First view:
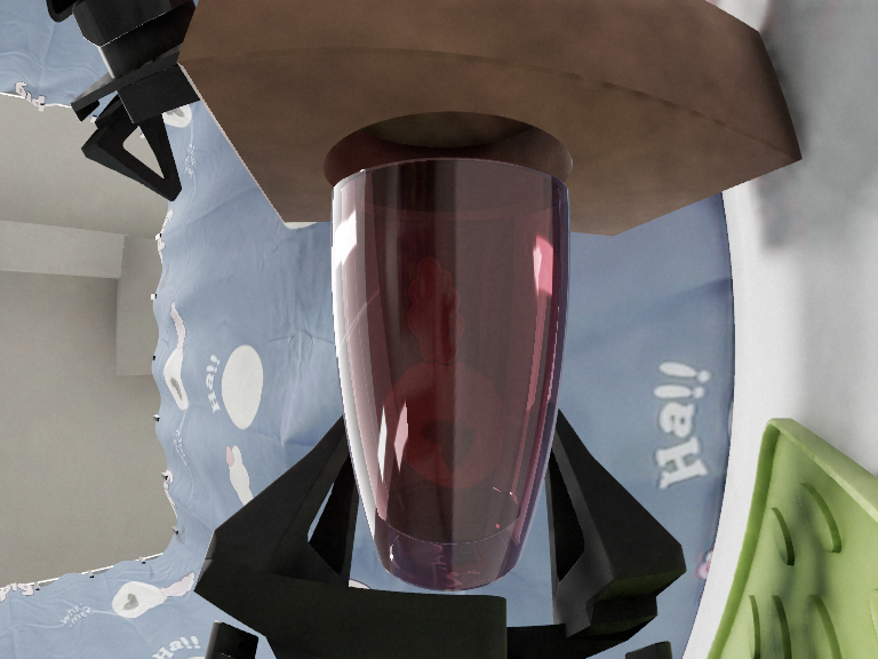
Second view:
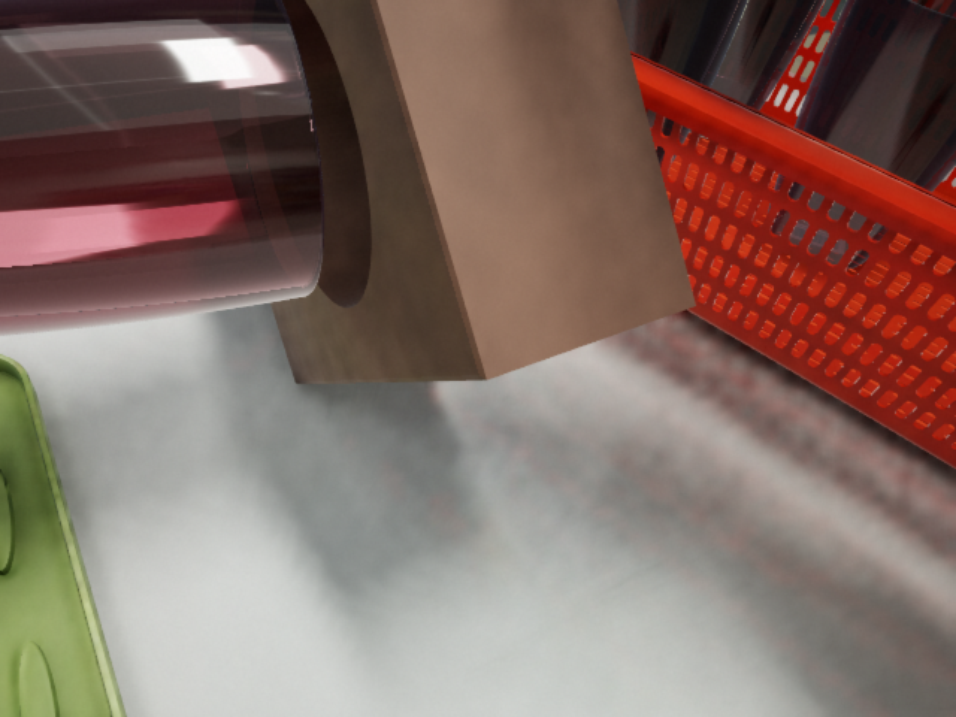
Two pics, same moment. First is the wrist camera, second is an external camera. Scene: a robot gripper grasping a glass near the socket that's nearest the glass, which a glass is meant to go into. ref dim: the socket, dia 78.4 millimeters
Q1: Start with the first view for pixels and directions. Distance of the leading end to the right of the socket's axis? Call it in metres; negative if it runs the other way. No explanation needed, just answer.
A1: 0.0007

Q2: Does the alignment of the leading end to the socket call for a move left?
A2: yes

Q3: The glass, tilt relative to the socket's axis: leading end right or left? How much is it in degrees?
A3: right, 1°

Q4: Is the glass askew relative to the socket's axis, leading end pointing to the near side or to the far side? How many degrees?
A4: near side, 5°

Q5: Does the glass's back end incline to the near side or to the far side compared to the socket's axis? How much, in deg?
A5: far side, 5°

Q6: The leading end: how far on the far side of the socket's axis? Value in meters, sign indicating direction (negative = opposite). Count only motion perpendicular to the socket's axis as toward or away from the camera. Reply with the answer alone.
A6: 0.0047

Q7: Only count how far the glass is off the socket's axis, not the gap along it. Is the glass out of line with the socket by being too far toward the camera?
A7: No
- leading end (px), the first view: (450, 197)
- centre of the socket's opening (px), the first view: (447, 175)
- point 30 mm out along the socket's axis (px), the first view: (449, 266)
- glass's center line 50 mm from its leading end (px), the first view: (450, 351)
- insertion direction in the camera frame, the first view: [-0.01, -1.00, 0.03]
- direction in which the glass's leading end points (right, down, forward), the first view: [0.00, -1.00, -0.06]
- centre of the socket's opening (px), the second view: (305, 155)
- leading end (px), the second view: (274, 143)
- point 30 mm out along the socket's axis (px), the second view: (180, 177)
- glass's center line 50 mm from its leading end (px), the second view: (44, 163)
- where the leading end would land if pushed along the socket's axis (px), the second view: (298, 139)
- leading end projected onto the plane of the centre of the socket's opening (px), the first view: (450, 180)
